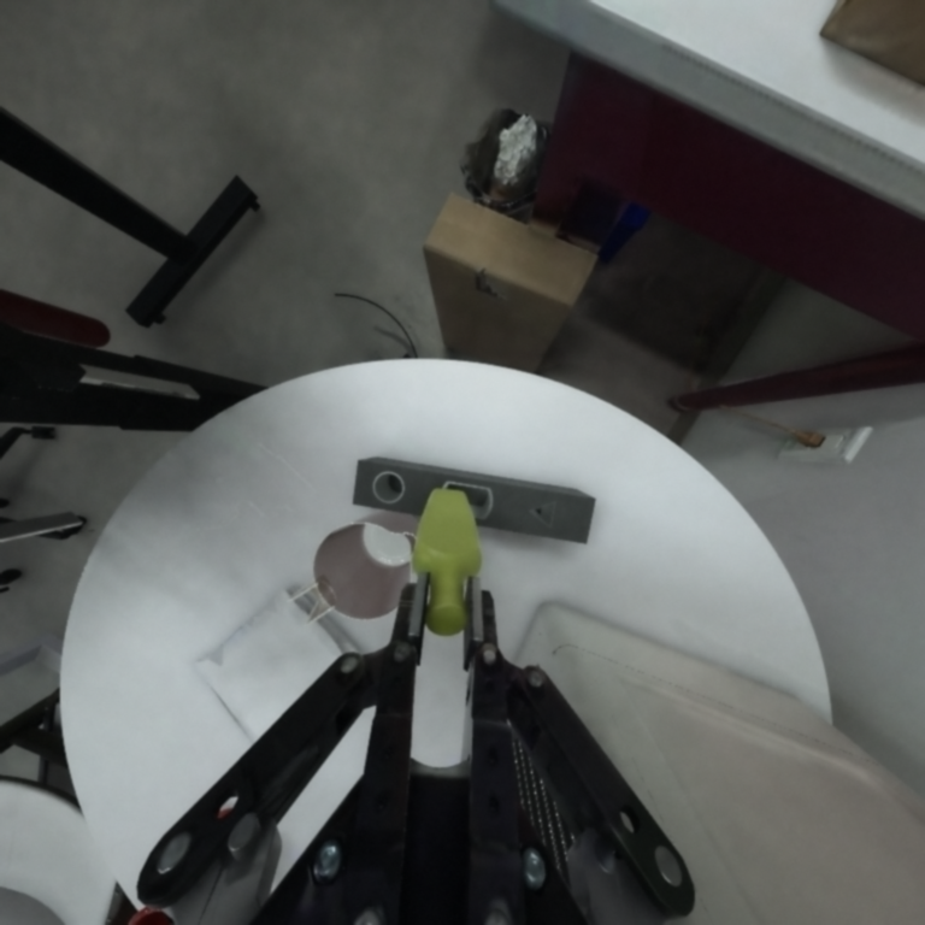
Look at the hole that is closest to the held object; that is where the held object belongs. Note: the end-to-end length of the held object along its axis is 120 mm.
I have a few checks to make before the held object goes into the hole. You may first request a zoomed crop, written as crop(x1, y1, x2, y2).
crop(310, 440, 550, 680)
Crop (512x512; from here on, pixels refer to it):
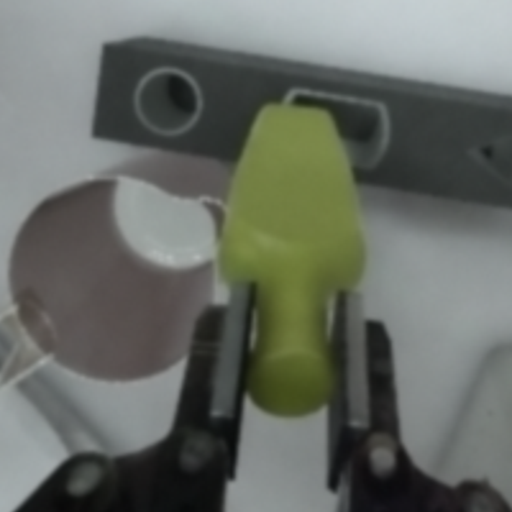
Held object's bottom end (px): (294, 130)
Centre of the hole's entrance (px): (332, 129)
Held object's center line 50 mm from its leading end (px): (293, 202)
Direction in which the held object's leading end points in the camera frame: [-0.04, -0.36, 0.93]
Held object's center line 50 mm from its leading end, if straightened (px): (278, 163)
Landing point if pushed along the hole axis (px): (295, 127)
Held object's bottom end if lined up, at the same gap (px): (332, 132)

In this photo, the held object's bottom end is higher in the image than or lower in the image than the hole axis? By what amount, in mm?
Higher, 0.7 mm

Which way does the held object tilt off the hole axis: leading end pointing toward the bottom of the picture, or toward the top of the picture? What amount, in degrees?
Up, 16 deg

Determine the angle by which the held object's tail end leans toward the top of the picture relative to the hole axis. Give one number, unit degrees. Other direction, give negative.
-16

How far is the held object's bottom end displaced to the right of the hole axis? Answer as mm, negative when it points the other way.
-15.7

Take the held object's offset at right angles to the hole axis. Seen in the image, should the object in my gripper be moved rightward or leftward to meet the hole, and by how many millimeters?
Rightward, 15.7 mm
